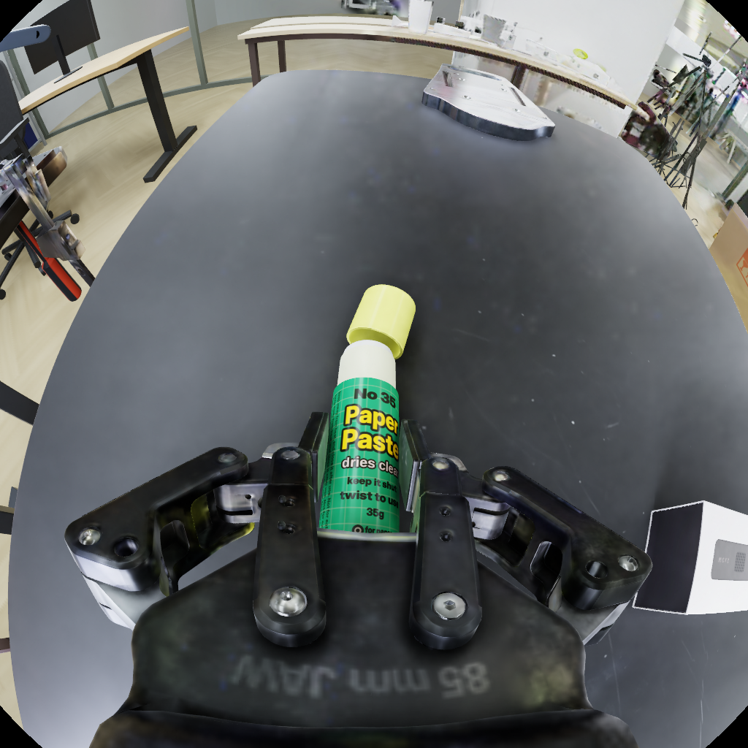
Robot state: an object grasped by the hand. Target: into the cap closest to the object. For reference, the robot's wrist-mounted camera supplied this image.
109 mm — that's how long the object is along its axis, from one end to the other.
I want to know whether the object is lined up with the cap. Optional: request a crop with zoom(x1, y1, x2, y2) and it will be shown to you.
zoom(130, 240, 450, 560)
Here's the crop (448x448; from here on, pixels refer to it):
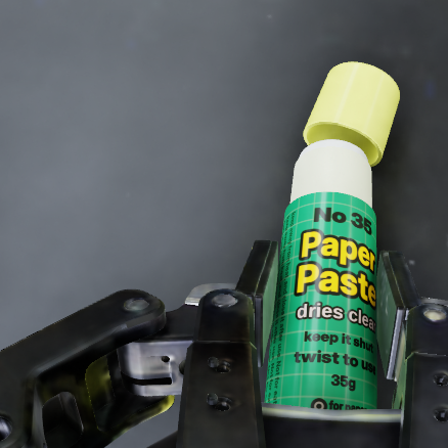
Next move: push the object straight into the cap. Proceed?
No. Tilt the object's back end 13° left and 16° to the far side, pivoting on its leading end. Move the object 1 mm right and 3 mm to the far side. Then push it straight in.
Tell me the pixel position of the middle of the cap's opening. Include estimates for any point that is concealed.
(342, 146)
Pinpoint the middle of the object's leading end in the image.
(333, 162)
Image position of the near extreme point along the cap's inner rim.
(348, 128)
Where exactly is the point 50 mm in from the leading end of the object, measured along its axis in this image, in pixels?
(326, 290)
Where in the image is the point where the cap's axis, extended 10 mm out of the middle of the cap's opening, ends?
(333, 169)
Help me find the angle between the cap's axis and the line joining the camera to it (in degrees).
61°
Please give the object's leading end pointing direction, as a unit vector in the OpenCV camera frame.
[0.03, -0.79, 0.62]
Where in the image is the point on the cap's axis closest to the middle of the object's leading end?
(334, 166)
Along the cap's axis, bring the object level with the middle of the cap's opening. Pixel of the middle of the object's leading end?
(340, 142)
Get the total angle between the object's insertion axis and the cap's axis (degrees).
20°
